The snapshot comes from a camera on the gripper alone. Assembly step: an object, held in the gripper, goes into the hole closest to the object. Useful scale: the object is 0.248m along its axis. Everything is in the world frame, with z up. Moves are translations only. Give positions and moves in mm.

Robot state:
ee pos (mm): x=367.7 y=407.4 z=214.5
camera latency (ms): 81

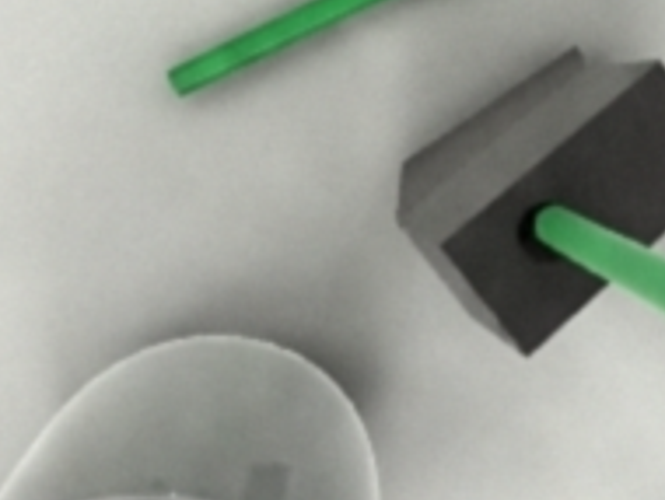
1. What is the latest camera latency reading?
81 ms
